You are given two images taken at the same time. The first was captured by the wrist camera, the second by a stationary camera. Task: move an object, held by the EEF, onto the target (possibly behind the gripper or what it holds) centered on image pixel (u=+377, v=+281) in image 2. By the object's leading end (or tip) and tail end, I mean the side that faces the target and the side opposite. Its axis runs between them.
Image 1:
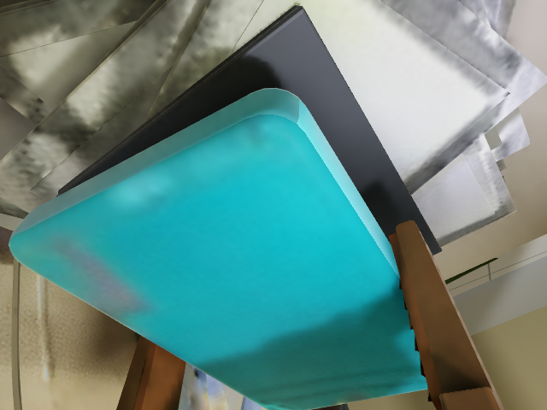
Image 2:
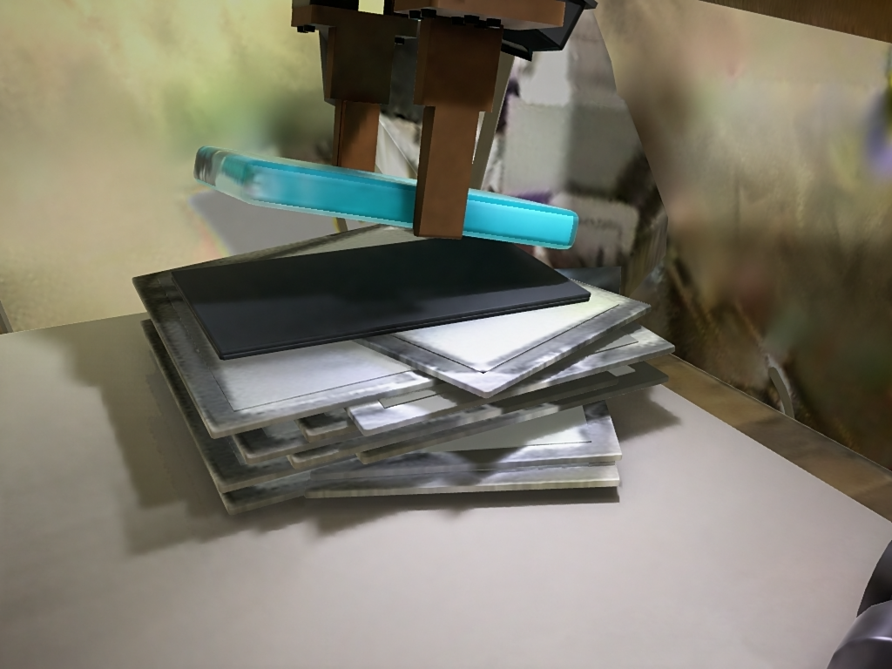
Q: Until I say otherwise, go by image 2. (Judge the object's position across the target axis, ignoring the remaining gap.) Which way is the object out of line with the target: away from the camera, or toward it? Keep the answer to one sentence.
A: It is out of line away from the camera.
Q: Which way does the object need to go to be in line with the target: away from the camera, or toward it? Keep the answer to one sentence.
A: It needs to go toward the camera.
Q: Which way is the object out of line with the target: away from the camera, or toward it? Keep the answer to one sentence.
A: It is out of line away from the camera.
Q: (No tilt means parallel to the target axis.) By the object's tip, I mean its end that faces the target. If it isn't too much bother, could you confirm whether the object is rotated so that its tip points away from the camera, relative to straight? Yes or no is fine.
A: No
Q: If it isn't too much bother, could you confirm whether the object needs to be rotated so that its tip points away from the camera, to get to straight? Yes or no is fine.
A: Yes
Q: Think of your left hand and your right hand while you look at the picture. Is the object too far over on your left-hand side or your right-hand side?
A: It's too far over on the right-hand side.
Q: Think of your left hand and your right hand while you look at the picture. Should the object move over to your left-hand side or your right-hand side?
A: It should move over to the left-hand side.
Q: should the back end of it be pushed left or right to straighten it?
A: left
